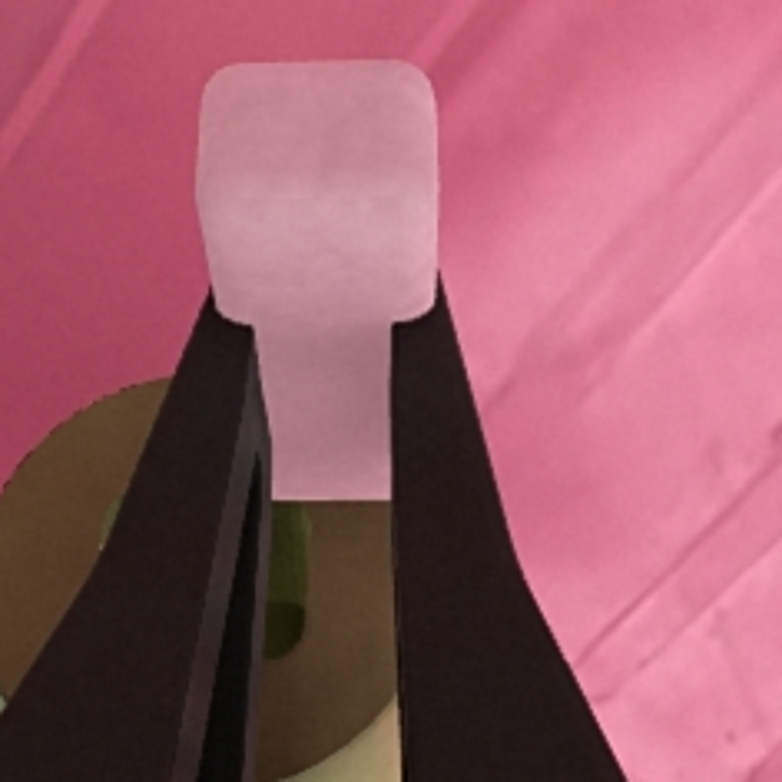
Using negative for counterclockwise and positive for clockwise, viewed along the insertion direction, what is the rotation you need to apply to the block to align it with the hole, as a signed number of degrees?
+2°

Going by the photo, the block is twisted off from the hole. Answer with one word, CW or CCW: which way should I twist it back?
CW

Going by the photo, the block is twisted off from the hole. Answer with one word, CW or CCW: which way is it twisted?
CCW

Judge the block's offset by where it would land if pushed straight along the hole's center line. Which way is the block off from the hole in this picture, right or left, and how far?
Right, 15.1 mm

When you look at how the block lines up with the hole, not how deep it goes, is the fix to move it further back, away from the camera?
No

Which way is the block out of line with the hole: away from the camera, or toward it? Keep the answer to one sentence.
It is out of line away from the camera.

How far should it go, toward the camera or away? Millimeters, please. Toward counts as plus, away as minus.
+5.1 mm
